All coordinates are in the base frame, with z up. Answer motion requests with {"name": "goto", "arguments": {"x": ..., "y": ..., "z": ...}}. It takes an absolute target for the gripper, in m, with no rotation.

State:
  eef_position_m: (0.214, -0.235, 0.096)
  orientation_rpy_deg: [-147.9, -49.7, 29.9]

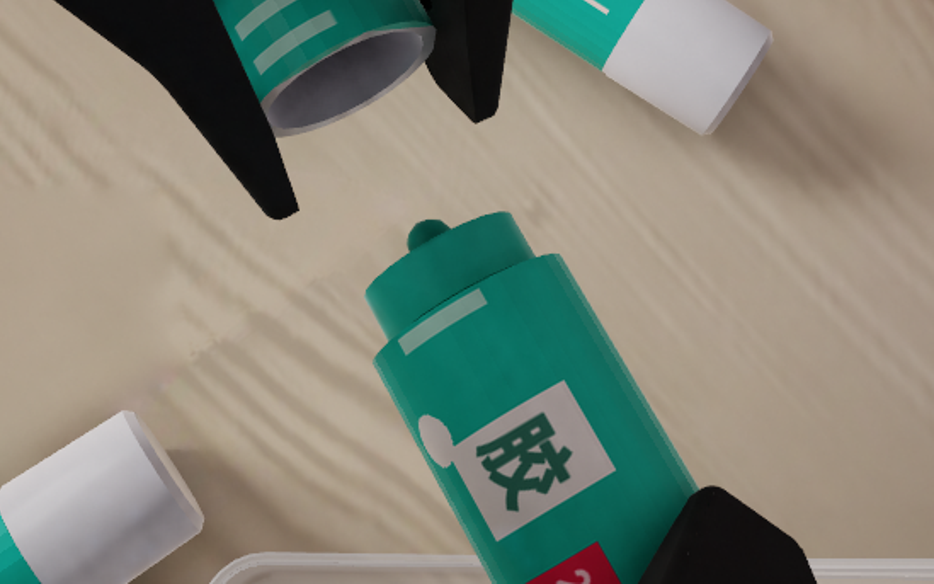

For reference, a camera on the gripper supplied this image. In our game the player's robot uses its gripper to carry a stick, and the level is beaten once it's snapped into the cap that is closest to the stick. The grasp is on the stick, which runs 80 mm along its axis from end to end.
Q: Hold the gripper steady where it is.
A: {"name": "goto", "arguments": {"x": 0.214, "y": -0.235, "z": 0.096}}
